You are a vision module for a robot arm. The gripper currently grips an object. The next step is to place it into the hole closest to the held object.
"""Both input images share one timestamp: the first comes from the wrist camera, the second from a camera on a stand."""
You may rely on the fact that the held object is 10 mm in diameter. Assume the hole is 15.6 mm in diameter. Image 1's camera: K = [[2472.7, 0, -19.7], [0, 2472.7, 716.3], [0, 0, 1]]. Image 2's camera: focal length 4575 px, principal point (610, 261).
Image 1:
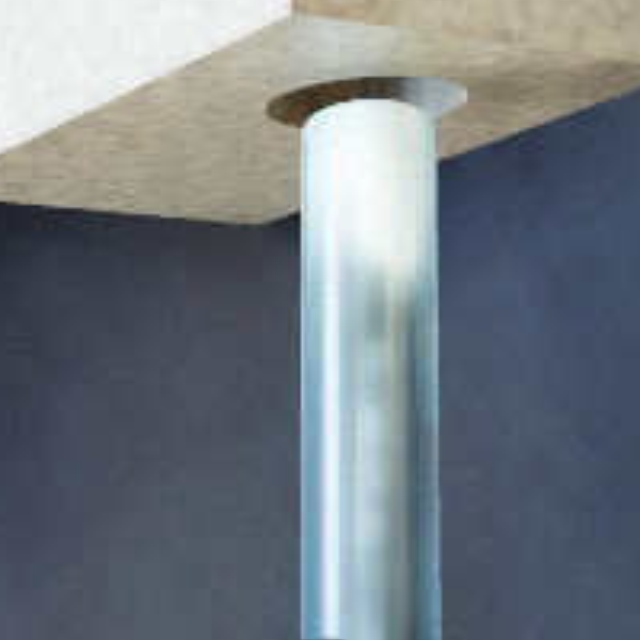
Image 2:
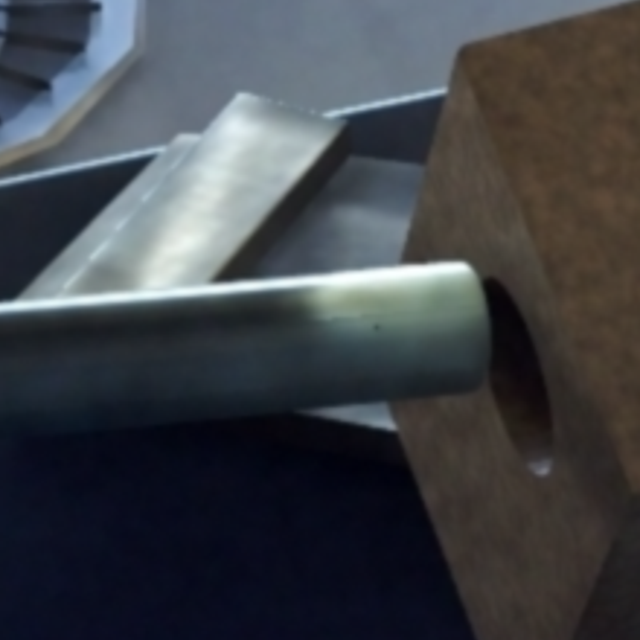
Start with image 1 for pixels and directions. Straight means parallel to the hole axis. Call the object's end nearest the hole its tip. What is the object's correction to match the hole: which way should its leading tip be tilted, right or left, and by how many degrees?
Left, 2 degrees

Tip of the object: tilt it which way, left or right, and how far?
2° to the left

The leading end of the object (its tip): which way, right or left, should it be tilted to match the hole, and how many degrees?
Left, 2°

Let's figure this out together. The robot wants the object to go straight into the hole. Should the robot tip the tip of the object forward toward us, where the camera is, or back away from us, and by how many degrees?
Forward toward us, 10 degrees.

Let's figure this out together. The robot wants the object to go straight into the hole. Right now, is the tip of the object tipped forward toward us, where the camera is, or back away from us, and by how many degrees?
Back away from us, 10 degrees.

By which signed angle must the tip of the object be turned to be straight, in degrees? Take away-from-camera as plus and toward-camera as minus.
-10°

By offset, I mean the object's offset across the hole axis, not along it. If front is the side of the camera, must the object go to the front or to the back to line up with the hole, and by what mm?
To the back, 5 mm.

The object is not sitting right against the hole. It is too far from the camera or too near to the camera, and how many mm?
Too near to the camera, by 5 mm.

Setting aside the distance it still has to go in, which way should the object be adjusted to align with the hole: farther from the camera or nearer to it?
Farther
